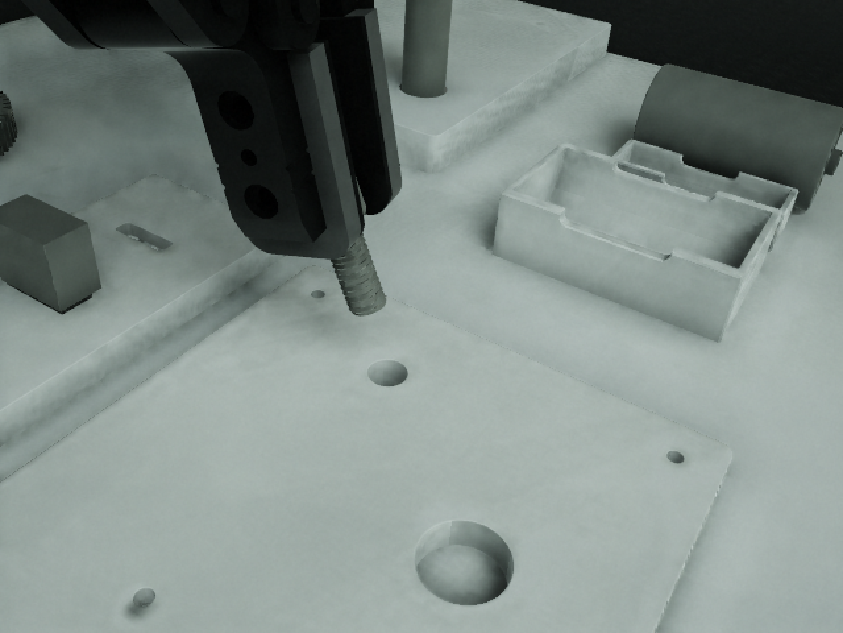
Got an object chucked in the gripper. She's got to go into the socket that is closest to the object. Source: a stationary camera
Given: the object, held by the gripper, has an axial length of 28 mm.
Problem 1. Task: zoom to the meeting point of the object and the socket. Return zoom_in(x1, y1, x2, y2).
zoom_in(310, 210, 500, 400)
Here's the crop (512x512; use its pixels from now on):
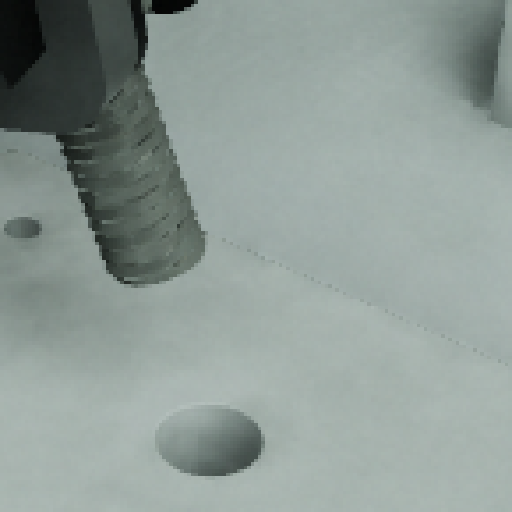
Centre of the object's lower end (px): (157, 259)
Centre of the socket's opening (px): (209, 438)
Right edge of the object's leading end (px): (207, 246)
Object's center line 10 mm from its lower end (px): (116, 146)
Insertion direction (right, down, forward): [-0.06, 0.79, 0.61]
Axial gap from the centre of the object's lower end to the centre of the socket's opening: 16.7 mm
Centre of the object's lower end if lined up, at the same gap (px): (217, 273)
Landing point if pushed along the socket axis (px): (152, 425)
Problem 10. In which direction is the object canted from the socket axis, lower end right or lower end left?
Right
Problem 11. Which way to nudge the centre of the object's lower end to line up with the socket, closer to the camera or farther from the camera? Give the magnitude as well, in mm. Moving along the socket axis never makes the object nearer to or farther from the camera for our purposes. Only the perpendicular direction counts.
1.4 mm closer
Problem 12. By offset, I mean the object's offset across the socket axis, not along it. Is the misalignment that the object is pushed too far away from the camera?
Yes
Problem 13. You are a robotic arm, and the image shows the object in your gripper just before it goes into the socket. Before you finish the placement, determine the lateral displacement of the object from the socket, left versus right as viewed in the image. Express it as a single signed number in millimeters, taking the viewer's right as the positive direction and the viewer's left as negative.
-4.6 mm
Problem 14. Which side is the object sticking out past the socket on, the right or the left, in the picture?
left
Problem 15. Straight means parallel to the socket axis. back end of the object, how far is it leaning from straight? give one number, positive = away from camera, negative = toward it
+8°
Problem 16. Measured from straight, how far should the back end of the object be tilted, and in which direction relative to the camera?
8°, toward the camera
